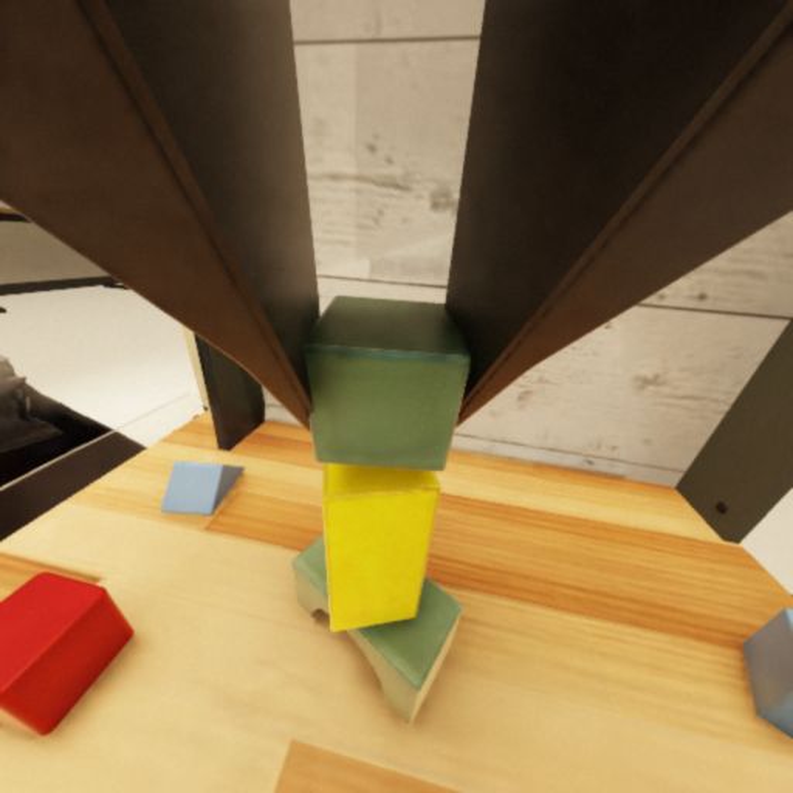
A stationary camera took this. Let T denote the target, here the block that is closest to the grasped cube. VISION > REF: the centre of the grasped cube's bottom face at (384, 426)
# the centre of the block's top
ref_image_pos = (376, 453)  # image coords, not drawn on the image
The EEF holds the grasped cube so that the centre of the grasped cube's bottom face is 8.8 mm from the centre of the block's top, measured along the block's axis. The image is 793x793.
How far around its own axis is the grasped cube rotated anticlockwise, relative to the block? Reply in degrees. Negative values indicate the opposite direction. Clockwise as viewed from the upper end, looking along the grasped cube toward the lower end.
-12.0
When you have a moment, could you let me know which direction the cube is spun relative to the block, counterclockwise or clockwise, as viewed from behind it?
Clockwise
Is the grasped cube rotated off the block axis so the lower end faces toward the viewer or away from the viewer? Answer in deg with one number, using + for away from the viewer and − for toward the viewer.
7.7
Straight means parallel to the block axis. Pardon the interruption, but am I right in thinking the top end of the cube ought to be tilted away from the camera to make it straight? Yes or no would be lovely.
Yes
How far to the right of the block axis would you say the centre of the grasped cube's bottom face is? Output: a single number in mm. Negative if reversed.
1.7
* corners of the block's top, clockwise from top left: (325, 426), (414, 422), (442, 486), (321, 497)
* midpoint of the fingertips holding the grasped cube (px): (377, 406)
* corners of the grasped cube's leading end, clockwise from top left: (339, 391), (435, 398), (445, 474), (314, 464)
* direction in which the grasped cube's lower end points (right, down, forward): [-0.07, 0.81, 0.58]
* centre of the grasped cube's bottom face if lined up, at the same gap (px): (378, 426)
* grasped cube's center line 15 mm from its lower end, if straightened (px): (387, 374)
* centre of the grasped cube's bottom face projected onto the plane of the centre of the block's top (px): (382, 453)
